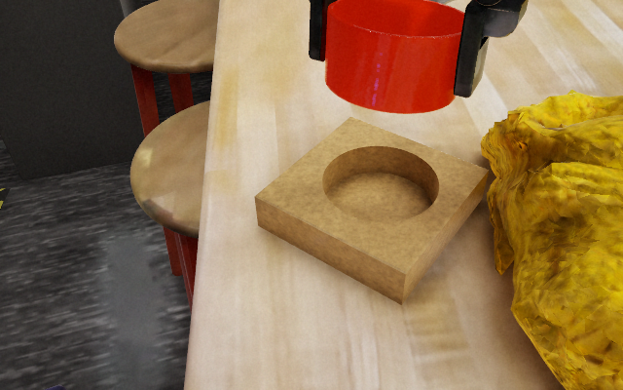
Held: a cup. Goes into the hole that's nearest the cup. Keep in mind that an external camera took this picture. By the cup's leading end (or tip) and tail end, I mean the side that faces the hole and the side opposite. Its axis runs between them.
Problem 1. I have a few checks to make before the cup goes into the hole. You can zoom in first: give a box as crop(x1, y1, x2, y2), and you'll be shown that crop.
crop(190, 0, 570, 380)
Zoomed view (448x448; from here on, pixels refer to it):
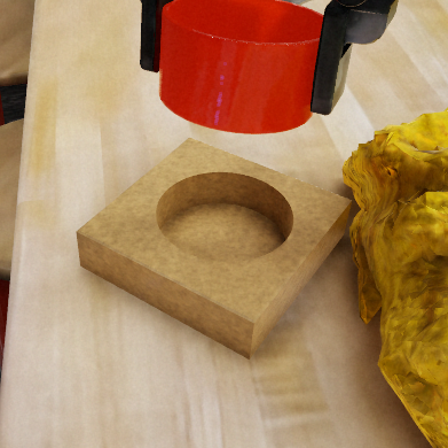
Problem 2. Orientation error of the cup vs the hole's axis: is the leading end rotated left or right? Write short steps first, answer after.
Leading end at (235, 102)
30 mm back along its center line: (247, 24)
If it were straight, that would be at (241, 29)
The difference has a component of 5.9 px right
At about 2.8 px/mm, that's 5.9 / 2.8 = 2.1 mm
Its tail end leans asin(2.1 / 30) = 4° that way, so its leading end points left
=> Left
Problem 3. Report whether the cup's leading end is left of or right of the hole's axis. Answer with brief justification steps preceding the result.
Leading end at (235, 102), hole at (224, 213)
Gap along the axis ≈ 60.1 mm
Pushed straight in, it lands at (226, 219)
Its miss has a component of 2.5 px right
Scale that way ≈ 2.23 px/mm
Offset = 2.5 / 2.23 = 1.1 mm
=> Right
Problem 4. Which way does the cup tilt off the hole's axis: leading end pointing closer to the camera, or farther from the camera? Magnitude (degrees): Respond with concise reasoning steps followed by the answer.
Leading end at (235, 102)
30 mm back along its center line: (247, 24)
If it were straight, that would be at (241, 29)
The difference has a component of 5.7 px farther from the camera
At about 1.22 px/mm, that's 5.7 / 1.22 = 4.7 mm
Its tail end leans asin(4.7 / 30) = 9° that way, so its leading end points closer to the camera
=> 9 degrees closer
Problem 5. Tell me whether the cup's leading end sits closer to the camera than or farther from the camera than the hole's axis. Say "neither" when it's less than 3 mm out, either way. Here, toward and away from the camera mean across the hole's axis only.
Closer
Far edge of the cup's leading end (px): (236, 75)
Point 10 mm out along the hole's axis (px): (225, 196)
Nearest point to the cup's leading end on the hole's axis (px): (232, 97)
